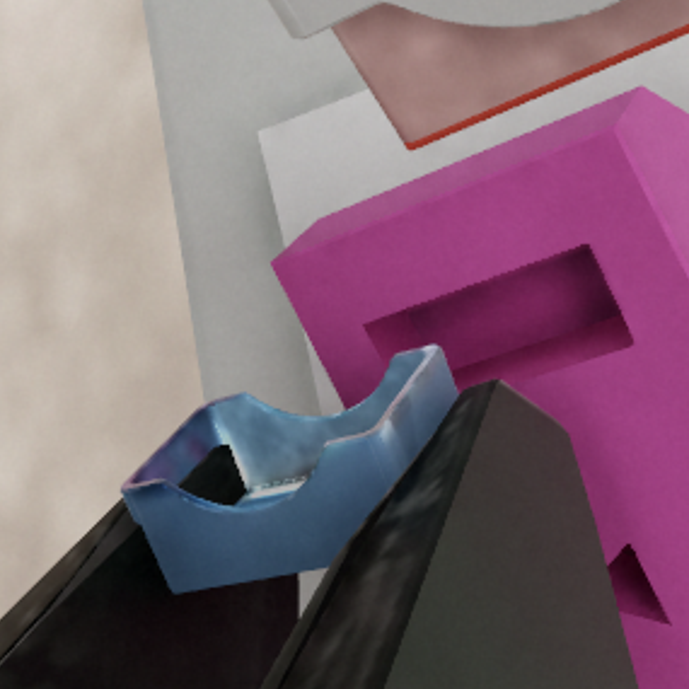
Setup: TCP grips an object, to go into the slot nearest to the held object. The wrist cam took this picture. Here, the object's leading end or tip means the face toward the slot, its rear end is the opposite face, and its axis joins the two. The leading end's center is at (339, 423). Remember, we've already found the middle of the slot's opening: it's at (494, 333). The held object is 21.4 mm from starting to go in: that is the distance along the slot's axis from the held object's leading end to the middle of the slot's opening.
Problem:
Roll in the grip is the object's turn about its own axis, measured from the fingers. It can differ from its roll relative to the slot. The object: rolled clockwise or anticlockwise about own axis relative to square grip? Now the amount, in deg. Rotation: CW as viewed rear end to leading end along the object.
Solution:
0 degrees
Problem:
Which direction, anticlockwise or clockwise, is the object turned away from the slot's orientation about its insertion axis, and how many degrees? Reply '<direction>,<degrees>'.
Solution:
clockwise,4
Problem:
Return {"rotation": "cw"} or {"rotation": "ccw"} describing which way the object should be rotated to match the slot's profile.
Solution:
{"rotation": "ccw"}
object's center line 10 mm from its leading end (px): (292, 483)
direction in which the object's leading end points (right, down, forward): [0.42, -0.24, 0.88]
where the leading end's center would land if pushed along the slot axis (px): (419, 319)
